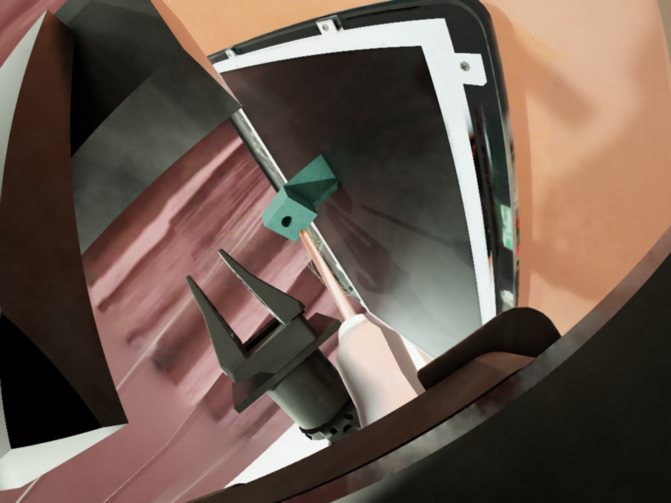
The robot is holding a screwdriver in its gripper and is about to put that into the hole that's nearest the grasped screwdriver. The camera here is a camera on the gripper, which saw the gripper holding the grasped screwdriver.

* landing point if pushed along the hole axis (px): (296, 218)
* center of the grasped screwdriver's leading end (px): (303, 233)

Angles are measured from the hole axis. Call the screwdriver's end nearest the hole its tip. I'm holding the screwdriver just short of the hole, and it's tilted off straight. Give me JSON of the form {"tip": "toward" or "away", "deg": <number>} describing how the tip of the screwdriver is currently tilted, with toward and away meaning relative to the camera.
{"tip": "away", "deg": 7.1}
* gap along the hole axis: 21.7 mm
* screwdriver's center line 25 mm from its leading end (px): (311, 250)
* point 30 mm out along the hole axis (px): (296, 243)
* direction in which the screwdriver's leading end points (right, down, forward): [-0.29, -0.47, 0.83]
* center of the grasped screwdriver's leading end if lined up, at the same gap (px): (293, 237)
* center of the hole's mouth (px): (287, 221)
